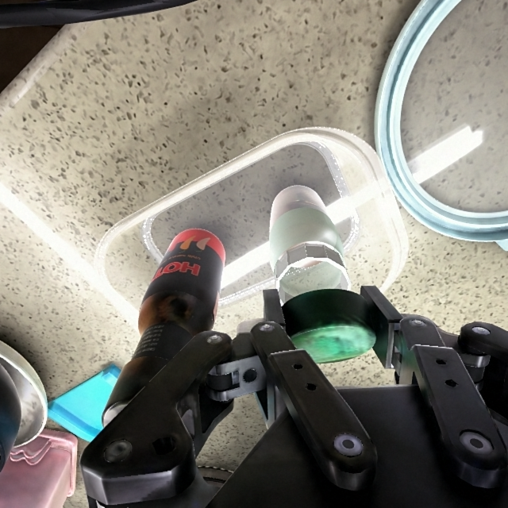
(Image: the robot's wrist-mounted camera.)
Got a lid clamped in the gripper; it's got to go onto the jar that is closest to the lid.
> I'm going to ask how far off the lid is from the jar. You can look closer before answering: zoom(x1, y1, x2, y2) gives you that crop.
zoom(250, 230, 420, 400)
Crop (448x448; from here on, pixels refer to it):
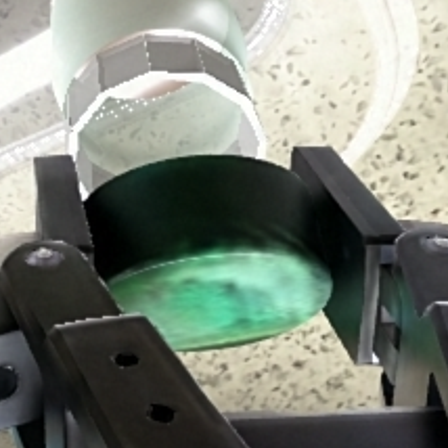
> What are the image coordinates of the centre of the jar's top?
[165, 157]
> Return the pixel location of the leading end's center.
[190, 215]
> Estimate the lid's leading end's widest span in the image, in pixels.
238 px
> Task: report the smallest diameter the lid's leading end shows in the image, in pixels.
113 px
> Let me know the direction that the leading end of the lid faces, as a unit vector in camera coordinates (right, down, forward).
[-0.03, -0.79, 0.62]
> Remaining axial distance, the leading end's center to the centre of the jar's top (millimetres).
8.2 mm
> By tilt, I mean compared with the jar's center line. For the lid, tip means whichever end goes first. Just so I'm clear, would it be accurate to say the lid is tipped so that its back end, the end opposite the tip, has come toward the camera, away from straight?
No
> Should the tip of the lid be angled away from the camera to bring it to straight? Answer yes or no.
yes
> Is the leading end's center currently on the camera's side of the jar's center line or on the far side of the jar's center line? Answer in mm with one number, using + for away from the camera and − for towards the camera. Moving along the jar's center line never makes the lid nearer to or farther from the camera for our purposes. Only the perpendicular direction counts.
7.3
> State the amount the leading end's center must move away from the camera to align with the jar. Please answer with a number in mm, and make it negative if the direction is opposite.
-7.3
